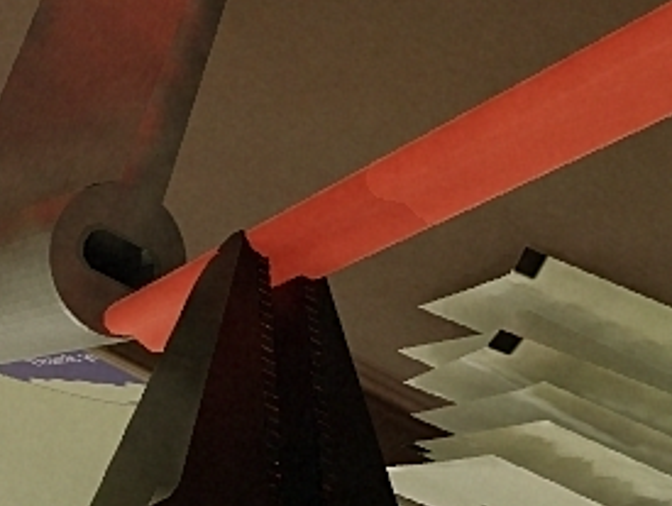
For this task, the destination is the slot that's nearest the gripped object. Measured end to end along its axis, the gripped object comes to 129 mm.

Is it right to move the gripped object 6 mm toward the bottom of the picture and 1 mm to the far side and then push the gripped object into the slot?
No. That move goes the wrong way. Swing the gripped object's rear end 7° toward the bottom of the picture, pivoting on its leading end. Move the gripped object 6 mm toward the top of the picture and 1 mm to the far side. Then guide it straight in.
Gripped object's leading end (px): [136, 328]
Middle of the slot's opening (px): [119, 259]
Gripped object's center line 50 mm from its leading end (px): [466, 162]
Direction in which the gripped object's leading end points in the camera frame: [-0.42, 0.40, 0.82]
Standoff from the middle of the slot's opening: 2 mm
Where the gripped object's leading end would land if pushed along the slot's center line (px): [126, 330]
